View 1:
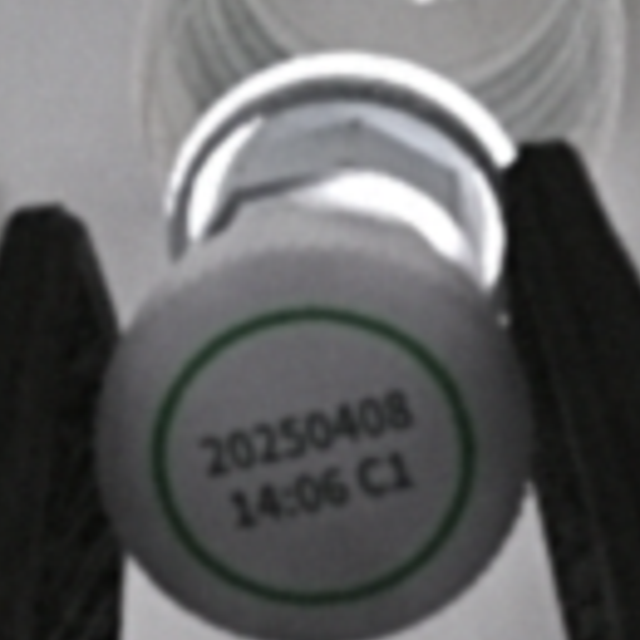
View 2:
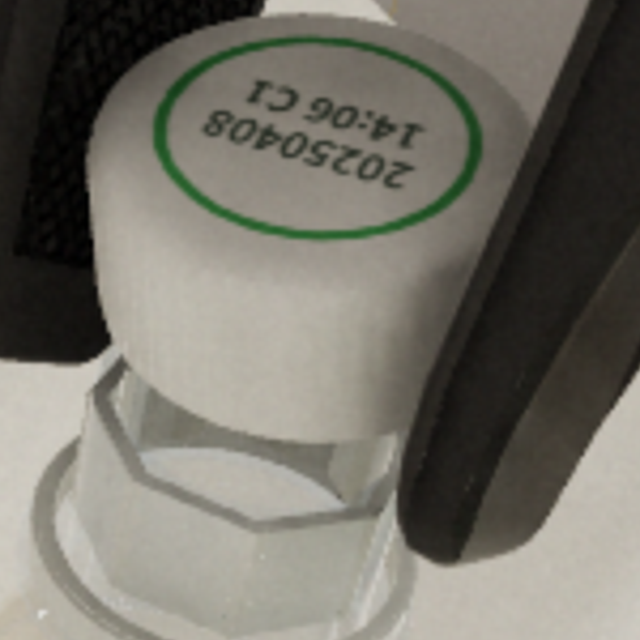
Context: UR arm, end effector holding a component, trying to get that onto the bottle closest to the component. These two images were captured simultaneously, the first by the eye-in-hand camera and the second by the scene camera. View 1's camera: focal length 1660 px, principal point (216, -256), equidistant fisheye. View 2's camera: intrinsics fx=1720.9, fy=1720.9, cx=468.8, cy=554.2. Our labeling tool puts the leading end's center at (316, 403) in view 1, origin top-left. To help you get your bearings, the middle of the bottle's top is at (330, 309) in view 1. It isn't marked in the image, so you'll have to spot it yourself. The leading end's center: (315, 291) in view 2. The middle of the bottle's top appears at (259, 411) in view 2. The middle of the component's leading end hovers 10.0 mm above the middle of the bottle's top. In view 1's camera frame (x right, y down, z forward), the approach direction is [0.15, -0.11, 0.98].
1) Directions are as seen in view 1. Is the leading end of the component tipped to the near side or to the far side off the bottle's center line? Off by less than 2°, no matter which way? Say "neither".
far side

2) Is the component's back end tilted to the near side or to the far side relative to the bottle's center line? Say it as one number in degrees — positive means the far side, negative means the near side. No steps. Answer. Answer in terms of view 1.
-13

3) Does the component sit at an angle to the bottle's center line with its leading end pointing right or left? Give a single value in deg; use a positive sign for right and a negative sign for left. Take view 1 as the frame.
-2

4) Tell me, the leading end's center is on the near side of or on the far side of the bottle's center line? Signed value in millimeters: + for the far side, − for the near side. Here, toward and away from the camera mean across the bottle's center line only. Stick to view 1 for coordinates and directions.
3.3

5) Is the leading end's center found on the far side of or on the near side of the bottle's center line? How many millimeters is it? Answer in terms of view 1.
far side, 3.3 mm
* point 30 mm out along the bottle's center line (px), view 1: (291, 504)
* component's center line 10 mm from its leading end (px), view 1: (314, 442)
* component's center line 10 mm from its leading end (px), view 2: (318, 182)
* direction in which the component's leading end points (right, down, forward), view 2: [-0.09, 0.63, 0.77]
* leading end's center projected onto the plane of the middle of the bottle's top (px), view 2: (288, 395)
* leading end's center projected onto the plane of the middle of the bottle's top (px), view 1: (328, 345)

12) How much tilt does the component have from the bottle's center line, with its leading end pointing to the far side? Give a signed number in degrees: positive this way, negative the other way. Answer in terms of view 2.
9

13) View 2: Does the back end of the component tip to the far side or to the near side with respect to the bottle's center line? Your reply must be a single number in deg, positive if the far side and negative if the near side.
-9
